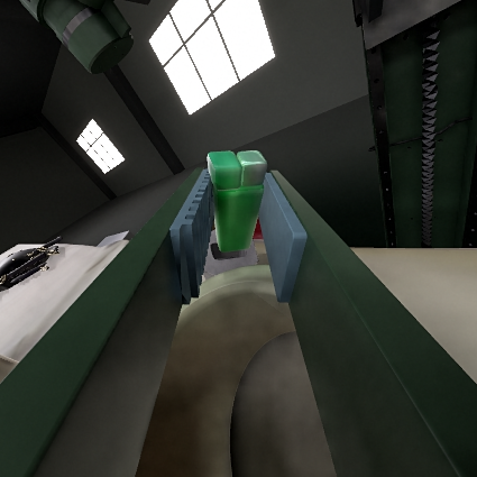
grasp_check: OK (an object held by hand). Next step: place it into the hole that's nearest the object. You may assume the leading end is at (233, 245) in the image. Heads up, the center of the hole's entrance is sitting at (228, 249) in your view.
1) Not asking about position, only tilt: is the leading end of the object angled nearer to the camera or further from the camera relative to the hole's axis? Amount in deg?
0°
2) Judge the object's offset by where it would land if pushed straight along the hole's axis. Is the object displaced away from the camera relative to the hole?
Yes
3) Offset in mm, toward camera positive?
-2.1 mm
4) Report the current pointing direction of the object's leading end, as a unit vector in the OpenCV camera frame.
[-0.06, 0.56, 0.83]
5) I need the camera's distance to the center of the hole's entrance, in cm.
13.2 cm
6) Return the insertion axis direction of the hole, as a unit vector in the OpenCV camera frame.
[-0.04, 0.56, 0.83]
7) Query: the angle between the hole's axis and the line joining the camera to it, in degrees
21
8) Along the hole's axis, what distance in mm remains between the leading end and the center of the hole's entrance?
3.6 mm
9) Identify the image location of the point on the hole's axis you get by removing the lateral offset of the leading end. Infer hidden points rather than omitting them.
(228, 247)
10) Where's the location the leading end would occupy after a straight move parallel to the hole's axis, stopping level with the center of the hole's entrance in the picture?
(233, 247)
